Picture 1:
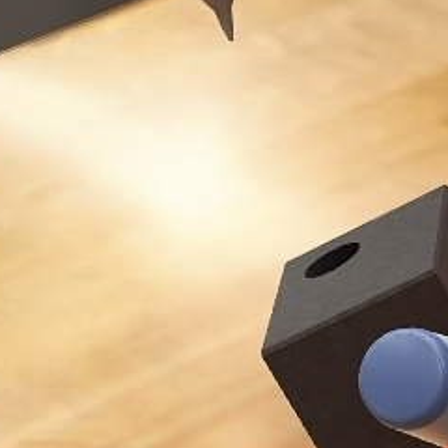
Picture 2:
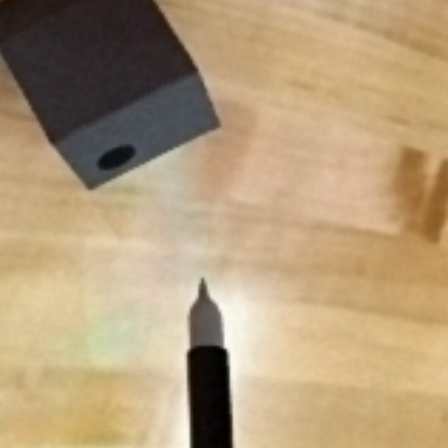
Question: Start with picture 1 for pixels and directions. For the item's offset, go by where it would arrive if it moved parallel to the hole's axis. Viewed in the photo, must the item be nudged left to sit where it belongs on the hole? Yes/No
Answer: Yes
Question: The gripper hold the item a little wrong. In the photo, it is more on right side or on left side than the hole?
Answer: Right side
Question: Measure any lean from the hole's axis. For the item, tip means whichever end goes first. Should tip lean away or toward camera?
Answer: away
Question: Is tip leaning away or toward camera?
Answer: toward
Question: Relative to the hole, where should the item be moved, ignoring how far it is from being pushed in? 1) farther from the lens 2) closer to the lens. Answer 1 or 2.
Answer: 1
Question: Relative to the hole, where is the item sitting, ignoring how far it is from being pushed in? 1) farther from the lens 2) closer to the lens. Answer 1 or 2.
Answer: 2
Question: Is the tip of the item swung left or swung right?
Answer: It's swung left.
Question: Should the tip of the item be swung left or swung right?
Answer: It should be swung right.
